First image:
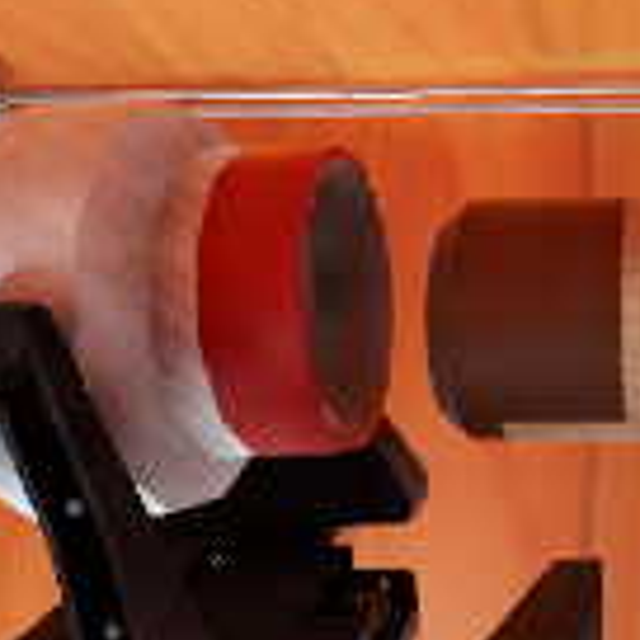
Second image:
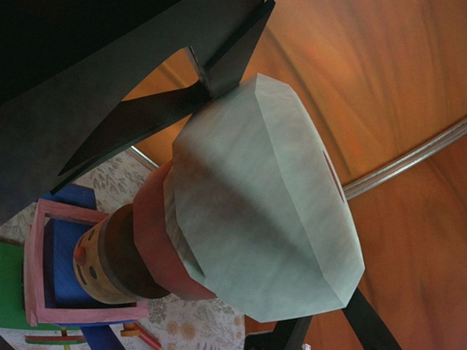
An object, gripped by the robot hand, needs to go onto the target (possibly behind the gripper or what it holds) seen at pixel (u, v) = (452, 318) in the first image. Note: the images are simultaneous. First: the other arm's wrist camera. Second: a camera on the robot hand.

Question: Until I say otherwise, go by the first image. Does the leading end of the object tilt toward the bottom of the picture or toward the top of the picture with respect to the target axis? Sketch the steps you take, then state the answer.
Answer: Leading end at (354, 297)
50 mm back along its center line: (88, 310)
If it were straight, that would be at (95, 299)
The difference has a component of 11.3 px toward the bottom of the picture
At about 5.28 px/mm, that's 11.3 / 5.28 = 2.1 mm
Its tail end leans asin(2.1 / 50) = 2° that way, so its leading end points toward the top of the picture
=> Up
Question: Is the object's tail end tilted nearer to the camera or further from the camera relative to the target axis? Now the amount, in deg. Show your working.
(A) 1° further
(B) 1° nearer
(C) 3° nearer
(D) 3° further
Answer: Leading end at (354, 297)
50 mm back along its center line: (88, 310)
If it were straight, that would be at (95, 299)
The difference has a component of 7.1 px nearer to the camera
At about 3.3 px/mm, that's 7.1 / 3.3 = 2.2 mm
Its tail end leans asin(2.2 / 50) = 3° that way, so its leading end points further from the camera
=> C
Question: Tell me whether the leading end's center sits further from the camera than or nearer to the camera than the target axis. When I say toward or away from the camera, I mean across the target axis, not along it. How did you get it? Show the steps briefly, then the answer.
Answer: The first image: leading end at (354, 297), target at (452, 318)
The second image: leading end at (189, 231), target at (155, 246)
Let g be the gap along the axis, d the offset away from the first image's camera, and s the offset downward in the first image
s ≈ -4.1 mm
In the first image it looks 18.1 mm out along the axis: 0.97 g - 0.24 d = 18.1
In the second image it looks -0.1 mm across the axis (down is positive): -0.82 d + 0.57 s = -0.1
Solving: g = 18.0 mm, d = -2.7 mm
=> Nearer
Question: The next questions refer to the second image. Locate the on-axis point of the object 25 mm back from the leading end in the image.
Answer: (240, 213)
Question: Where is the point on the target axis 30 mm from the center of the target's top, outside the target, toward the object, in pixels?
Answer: (204, 225)
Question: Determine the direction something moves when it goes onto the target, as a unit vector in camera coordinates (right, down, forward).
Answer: [-0.80, 0.44, 0.41]
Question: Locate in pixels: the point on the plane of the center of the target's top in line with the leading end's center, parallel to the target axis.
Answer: (162, 243)
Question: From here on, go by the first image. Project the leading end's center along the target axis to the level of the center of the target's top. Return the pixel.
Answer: (448, 297)
